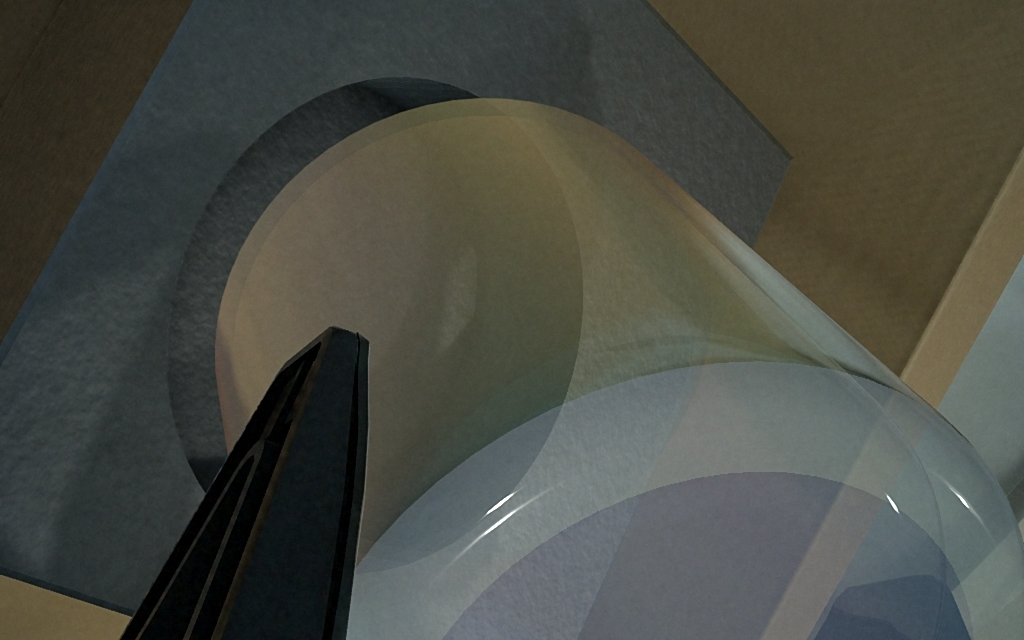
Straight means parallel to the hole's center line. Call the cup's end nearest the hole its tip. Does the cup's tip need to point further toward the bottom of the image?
Yes
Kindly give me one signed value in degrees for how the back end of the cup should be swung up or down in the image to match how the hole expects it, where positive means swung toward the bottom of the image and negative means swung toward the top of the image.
-19°
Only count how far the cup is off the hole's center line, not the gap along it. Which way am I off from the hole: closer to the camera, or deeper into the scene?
Closer to the camera.
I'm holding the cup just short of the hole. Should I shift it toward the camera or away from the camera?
I should shift it away from the camera.
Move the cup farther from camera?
Yes
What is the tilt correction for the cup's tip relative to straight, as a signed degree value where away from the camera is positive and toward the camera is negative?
-20°
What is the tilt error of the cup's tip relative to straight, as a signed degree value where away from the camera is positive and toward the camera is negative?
+20°
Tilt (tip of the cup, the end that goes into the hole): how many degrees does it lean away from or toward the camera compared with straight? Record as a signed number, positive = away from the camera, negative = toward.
20°
